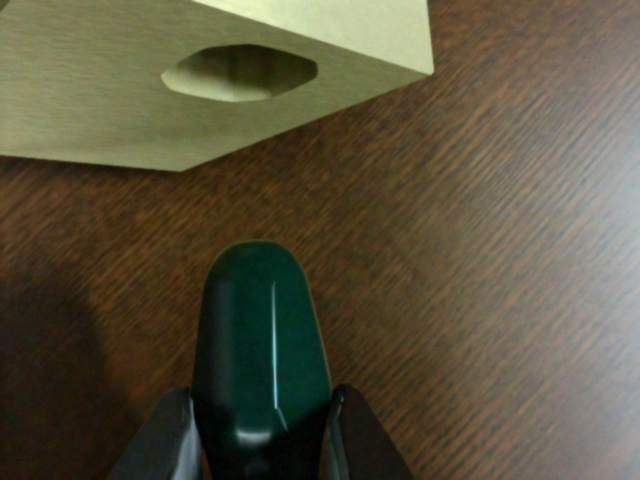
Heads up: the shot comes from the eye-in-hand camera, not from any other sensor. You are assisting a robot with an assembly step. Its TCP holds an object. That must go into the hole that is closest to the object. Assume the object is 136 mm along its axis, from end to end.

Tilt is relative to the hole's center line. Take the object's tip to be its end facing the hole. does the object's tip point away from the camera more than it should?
no
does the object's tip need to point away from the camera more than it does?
yes
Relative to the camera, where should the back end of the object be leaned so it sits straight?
Toward the camera
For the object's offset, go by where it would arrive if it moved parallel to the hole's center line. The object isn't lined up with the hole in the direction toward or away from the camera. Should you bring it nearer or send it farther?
Nearer
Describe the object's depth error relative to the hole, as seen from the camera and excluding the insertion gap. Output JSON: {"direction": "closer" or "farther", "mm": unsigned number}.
{"direction": "farther", "mm": 4.5}
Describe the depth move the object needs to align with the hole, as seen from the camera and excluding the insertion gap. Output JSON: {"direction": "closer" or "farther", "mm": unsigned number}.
{"direction": "closer", "mm": 4.5}
